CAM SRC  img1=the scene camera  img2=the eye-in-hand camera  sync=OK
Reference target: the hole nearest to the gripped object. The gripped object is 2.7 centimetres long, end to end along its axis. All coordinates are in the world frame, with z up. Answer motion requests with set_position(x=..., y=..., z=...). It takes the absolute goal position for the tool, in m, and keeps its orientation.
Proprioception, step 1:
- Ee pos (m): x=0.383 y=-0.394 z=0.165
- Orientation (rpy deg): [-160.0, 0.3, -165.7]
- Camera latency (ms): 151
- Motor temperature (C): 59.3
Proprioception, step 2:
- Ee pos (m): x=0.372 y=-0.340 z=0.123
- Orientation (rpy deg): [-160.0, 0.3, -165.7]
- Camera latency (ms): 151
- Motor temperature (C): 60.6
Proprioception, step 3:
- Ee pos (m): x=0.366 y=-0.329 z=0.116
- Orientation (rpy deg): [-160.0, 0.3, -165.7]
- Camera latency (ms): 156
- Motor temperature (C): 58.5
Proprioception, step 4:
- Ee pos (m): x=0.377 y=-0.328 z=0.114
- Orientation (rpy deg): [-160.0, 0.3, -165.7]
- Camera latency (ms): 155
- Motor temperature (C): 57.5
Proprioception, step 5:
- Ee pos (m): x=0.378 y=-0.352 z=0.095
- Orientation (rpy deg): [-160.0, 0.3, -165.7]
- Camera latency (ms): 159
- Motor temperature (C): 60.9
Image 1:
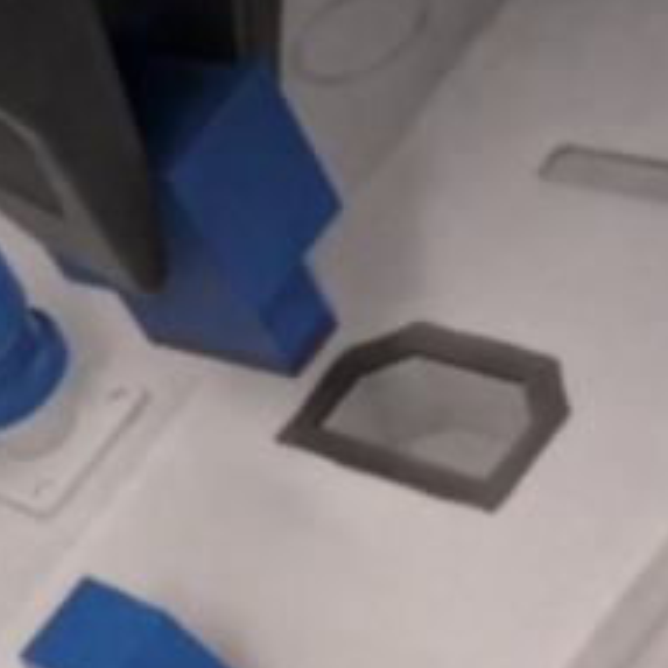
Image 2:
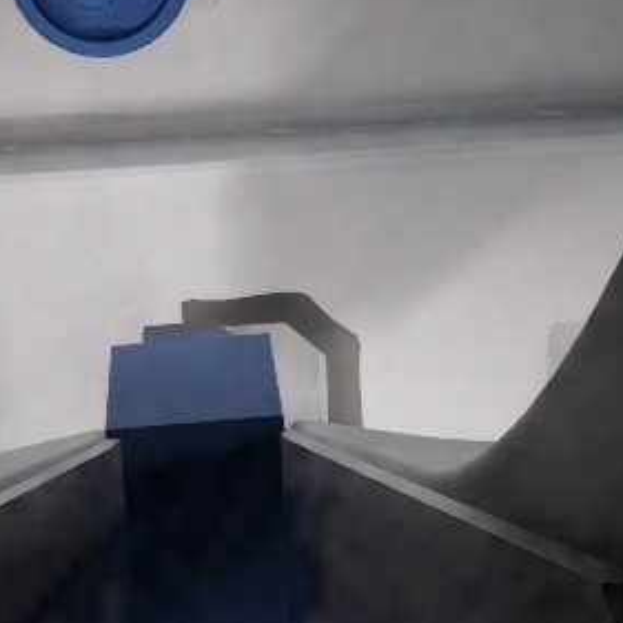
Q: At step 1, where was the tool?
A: x=0.383 y=-0.394 z=0.165
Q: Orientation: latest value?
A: [-160.0, 0.3, -165.7]
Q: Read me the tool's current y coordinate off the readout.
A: -0.352 m
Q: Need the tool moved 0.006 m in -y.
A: set_position(x=0.378, y=-0.358, z=0.095)
